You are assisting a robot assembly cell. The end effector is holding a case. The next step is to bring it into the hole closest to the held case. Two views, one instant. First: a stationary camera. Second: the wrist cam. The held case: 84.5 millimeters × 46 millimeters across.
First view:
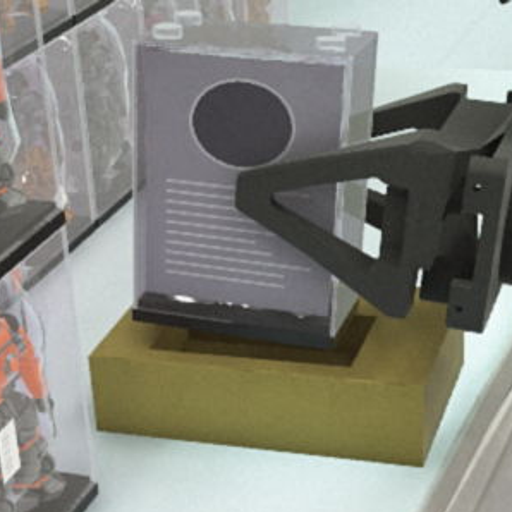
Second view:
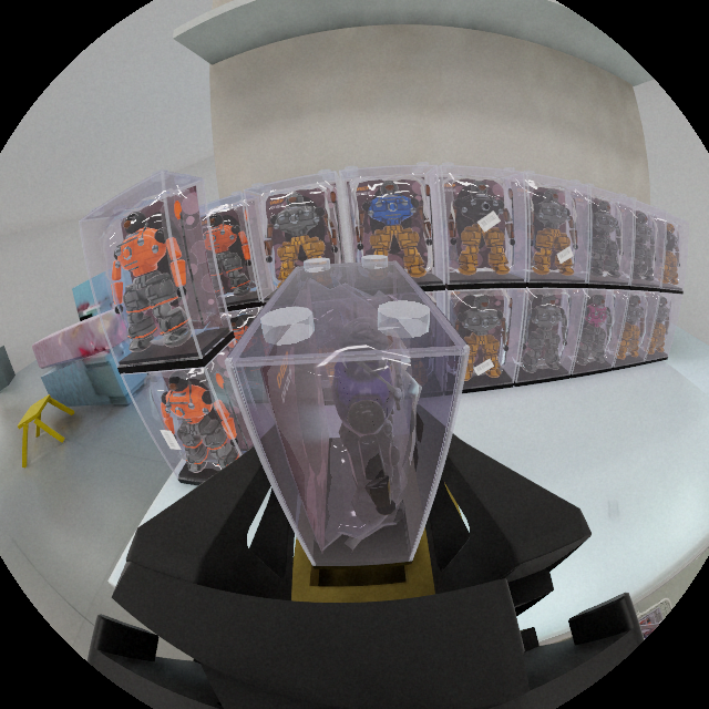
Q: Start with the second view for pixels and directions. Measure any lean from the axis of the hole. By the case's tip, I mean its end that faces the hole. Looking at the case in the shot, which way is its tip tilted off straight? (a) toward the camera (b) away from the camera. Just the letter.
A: b
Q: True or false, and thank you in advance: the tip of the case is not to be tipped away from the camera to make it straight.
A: True
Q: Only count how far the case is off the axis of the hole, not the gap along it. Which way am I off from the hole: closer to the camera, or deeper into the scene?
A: Deeper into the scene.
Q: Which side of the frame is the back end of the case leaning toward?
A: Right
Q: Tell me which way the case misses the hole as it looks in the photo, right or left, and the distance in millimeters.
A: Right, 3.1 millimeters
